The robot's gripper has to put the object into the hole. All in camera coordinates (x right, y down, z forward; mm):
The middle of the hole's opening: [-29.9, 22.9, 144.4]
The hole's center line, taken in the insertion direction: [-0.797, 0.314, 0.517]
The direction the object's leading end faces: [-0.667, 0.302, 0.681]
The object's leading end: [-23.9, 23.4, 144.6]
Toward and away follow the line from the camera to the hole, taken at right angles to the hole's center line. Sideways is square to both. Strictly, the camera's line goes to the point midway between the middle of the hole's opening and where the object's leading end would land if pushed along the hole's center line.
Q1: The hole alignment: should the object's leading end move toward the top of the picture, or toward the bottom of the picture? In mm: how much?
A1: 2.3 mm up
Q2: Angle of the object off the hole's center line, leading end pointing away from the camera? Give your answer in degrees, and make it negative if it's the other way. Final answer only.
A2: 12.0
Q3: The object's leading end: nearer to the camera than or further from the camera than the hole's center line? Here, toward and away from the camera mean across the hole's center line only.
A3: further
